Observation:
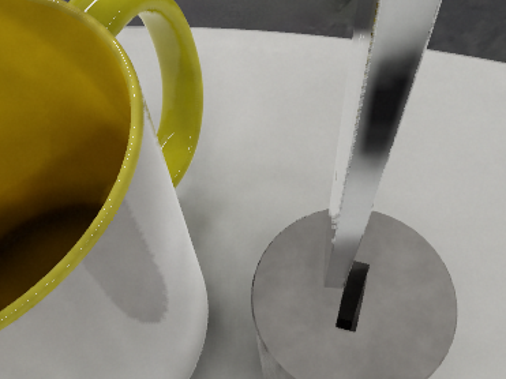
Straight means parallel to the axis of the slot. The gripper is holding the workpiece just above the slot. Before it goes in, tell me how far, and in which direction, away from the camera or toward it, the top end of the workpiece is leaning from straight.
7 degrees, toward the camera
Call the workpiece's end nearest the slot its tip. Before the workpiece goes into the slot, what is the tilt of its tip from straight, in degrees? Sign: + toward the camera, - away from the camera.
-7°
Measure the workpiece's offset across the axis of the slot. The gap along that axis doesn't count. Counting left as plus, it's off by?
5.1 mm
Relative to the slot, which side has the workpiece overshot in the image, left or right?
Left
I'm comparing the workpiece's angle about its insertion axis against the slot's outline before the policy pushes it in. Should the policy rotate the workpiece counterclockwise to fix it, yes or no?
No.
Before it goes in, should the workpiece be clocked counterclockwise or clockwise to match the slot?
clockwise
